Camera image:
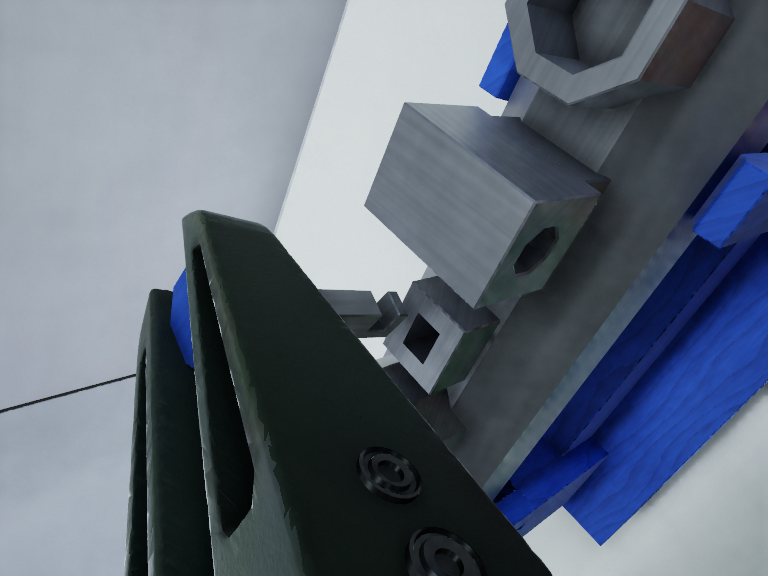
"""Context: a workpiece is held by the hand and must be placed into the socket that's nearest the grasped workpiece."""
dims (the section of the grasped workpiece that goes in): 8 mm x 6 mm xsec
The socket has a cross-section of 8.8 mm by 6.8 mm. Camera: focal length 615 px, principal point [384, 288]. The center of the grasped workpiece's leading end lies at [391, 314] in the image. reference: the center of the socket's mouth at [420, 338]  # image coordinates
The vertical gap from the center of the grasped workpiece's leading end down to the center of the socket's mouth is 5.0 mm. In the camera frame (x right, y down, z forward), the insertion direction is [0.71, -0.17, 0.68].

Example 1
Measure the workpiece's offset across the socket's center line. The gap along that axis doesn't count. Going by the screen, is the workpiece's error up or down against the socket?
The error is up on the screen.
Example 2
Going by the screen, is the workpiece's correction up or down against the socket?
The correction is down on the screen.
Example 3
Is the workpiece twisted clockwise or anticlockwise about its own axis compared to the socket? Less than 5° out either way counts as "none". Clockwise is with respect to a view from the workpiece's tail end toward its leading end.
Clockwise
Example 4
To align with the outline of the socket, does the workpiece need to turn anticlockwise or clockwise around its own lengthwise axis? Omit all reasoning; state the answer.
Anticlockwise
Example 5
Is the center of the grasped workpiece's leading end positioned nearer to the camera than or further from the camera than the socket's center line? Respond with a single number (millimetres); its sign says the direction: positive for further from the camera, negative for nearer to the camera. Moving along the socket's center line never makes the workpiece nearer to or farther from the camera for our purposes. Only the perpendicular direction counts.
0.8
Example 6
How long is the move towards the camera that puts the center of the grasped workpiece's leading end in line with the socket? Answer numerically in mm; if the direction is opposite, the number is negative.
0.8
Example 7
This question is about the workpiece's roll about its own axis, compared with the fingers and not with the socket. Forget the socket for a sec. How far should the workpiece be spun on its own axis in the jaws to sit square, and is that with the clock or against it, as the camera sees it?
9.7 degrees against the clock
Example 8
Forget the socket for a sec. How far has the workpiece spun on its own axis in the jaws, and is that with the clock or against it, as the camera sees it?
9.7 degrees with the clock
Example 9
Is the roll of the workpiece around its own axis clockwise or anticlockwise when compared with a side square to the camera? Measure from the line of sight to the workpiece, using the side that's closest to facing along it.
Anticlockwise
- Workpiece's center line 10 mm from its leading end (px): [353, 314]
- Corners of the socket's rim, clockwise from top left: [418, 312], [440, 334], [423, 365], [402, 343]
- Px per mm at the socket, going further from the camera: 3.5
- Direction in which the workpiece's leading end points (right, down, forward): [0.73, 0.03, 0.68]
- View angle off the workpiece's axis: 46.6°
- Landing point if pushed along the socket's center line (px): [409, 309]
